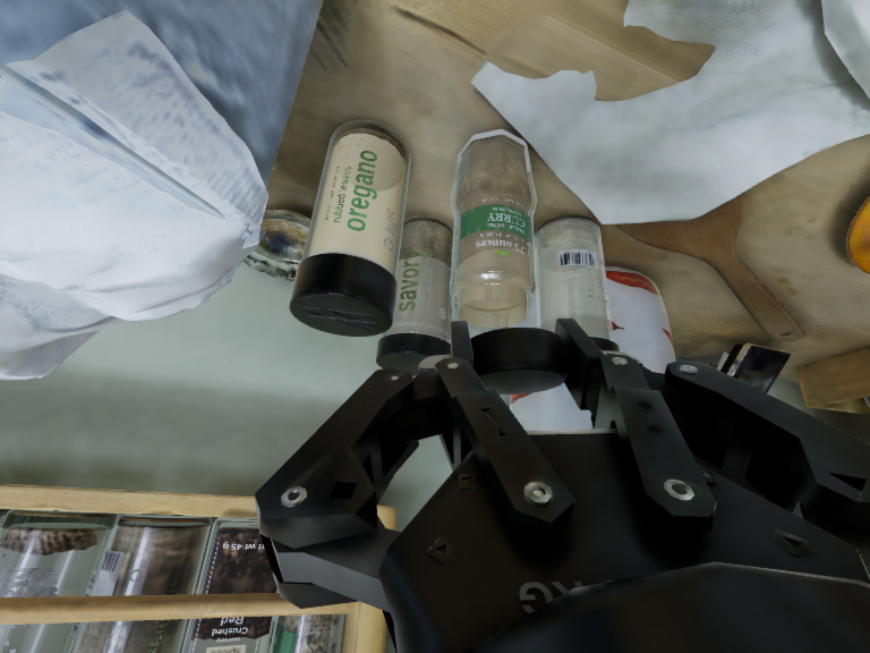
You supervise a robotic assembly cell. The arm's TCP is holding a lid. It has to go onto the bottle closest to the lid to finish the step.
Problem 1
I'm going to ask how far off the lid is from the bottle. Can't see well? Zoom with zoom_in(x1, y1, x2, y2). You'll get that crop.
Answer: zoom_in(410, 230, 610, 430)
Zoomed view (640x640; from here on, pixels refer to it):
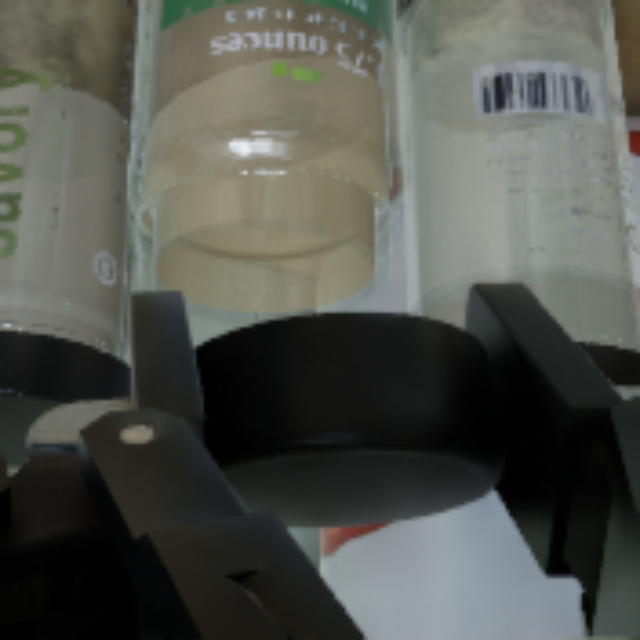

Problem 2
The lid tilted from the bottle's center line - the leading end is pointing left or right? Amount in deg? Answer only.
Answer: Left, 3.8 deg

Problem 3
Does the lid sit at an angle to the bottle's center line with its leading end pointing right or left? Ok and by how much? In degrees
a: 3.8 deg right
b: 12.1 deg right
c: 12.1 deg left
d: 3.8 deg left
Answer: d

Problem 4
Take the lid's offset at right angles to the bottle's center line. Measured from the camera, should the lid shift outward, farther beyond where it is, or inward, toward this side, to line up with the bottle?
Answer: Outward

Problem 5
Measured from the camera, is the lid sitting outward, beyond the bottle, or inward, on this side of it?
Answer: Inward

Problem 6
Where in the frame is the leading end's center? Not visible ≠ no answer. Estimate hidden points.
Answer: (327, 370)

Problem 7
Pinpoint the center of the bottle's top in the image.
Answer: (263, 281)

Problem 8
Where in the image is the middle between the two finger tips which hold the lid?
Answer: (318, 349)

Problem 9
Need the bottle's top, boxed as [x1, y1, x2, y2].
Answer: [137, 223, 392, 330]

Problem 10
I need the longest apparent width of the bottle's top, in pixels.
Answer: 255 px

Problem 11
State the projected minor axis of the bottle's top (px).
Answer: 107 px

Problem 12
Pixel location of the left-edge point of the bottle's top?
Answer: (137, 282)

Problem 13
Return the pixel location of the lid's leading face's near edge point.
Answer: (331, 310)

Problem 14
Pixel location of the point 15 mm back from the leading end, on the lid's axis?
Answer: (336, 480)

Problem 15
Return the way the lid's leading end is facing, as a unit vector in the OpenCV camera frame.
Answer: [0.00, -0.92, 0.40]

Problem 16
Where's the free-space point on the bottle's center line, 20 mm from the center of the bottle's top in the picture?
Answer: (262, 409)

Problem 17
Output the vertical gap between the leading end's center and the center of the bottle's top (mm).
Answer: 18.5 mm

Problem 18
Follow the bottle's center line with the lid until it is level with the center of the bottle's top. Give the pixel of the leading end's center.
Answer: (325, 245)
